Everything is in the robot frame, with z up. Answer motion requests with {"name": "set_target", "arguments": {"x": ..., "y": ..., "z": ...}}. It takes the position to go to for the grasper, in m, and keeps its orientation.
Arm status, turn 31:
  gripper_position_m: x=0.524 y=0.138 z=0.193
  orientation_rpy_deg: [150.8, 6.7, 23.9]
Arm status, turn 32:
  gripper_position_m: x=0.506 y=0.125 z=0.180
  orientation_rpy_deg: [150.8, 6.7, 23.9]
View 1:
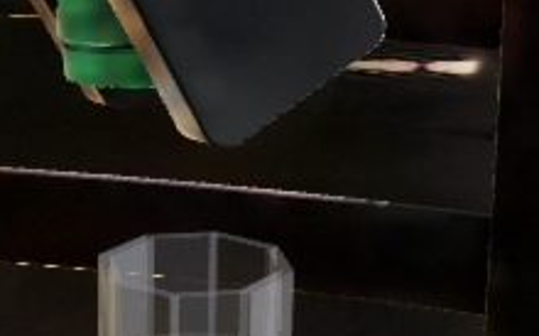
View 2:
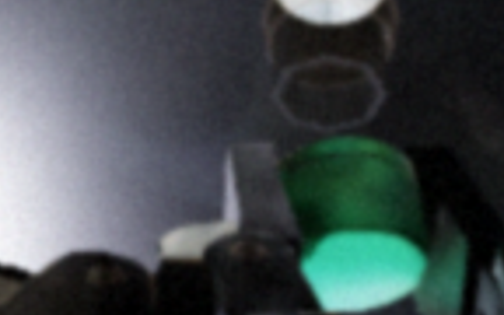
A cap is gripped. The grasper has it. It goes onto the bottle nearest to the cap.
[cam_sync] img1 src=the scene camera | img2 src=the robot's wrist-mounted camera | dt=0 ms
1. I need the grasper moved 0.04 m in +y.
{"name": "set_target", "arguments": {"x": 0.506, "y": 0.165, "z": 0.180}}
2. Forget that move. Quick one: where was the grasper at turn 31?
x=0.524 y=0.138 z=0.193
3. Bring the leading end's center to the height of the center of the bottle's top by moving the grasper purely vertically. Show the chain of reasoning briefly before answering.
Now at x=0.506 y=0.125 z=0.180
Move by x=0.000 y=0.000 z=-0.020
x: 0.506 + 0.000 = 0.506
y: 0.125 + 0.000 = 0.125
z: 0.180 - 0.020 = 0.160
=> {"name": "set_target", "arguments": {"x": 0.506, "y": 0.125, "z": 0.160}}
